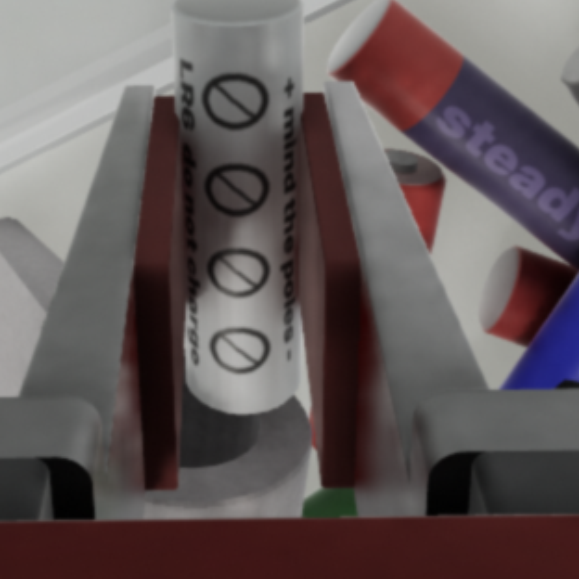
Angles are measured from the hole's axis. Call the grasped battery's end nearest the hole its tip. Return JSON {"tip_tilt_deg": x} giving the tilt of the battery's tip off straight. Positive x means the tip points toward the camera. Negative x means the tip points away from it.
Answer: {"tip_tilt_deg": -2.2}
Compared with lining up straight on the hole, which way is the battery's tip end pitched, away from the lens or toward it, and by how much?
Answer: Away from the lens, 2.2°
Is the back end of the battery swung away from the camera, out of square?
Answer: No
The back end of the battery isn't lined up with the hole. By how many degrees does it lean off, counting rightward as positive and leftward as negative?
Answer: -6.6°
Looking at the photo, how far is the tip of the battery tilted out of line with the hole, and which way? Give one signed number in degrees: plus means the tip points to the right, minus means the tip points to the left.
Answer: 6.6°
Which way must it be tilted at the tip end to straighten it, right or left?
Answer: left
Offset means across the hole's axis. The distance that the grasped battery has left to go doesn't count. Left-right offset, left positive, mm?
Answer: -7.2 mm
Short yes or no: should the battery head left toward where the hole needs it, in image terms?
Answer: Yes
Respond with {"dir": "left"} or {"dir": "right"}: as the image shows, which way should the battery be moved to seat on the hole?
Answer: {"dir": "left"}
